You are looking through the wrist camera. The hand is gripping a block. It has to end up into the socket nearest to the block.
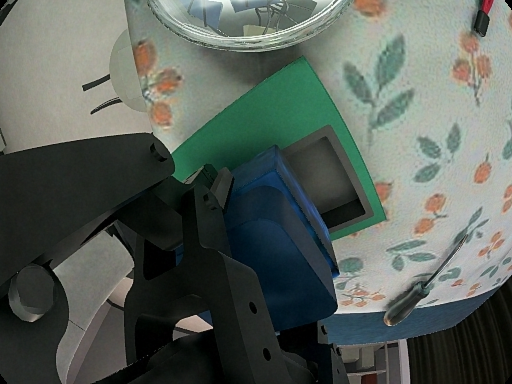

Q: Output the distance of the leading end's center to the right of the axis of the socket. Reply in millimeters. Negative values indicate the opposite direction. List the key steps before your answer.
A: Leading end at (259,214), socket at (304,199)
Gap along the axis ≈ 16.9 mm
Pushed straight in, it lands at (263,197)
Its miss has a component of 41.5 px to the left
Scale that way ≈ 1.54 px/mm
Offset = 41.5 / 1.54 = 26.9 mm
So: -26.9
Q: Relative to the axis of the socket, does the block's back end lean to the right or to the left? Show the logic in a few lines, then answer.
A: Leading end at (259,214)
30 mm back along its center line: (253,247)
If it were straight, that would be at (248,254)
The difference has a component of 4.3 px to the right
At about 2.04 px/mm, that's 4.3 / 2.04 = 2.1 mm
Its back end leans asin(2.1 / 30) = 4° that way, so its leading end points to the left
So: Right
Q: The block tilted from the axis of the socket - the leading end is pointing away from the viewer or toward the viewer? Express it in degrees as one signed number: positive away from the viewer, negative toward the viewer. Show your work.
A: If it were straight, the block would be seen about 43° from end-on
It's seen about 33° from end-on
Its back end leans 43 - 33 = 10° toward the viewer, so its leading end points away from the viewer
So: +10
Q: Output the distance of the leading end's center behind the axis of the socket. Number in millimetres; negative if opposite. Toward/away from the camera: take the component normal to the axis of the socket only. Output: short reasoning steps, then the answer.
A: Leading end at (259,214), socket at (304,199)
Gap along the axis ≈ 16.9 mm
Pushed straight in, it lands at (263,197)
Its miss has a component of 3.3 px away from the viewer
Scale that way ≈ 1.23 px/mm
Offset = 3.3 / 1.23 = 2.7 mm
So: +2.7
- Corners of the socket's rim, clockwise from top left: (236,184), (326,135), (366,213), (288,243)
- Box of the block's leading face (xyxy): [188, 143, 328, 265]
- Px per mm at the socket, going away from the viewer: 1.2
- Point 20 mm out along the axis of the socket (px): (304,220)
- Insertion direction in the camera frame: [0.18, -0.58, 0.79]
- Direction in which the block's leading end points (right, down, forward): [0.10, -0.44, 0.89]
